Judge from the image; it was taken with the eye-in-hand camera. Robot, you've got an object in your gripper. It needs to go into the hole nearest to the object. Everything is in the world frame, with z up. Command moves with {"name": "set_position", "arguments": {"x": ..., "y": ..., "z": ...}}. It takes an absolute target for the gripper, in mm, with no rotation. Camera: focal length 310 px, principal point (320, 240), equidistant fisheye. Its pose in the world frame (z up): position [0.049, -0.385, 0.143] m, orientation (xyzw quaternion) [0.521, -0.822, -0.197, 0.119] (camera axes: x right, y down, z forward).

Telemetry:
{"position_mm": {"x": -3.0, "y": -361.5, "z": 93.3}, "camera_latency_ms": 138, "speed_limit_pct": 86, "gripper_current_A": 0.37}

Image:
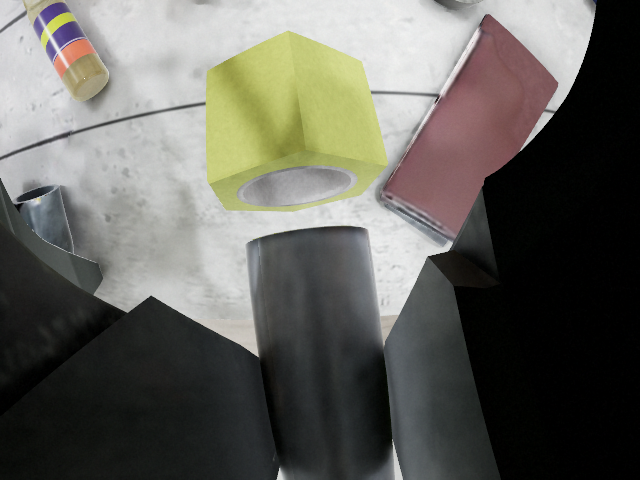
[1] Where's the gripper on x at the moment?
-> -3.0 mm
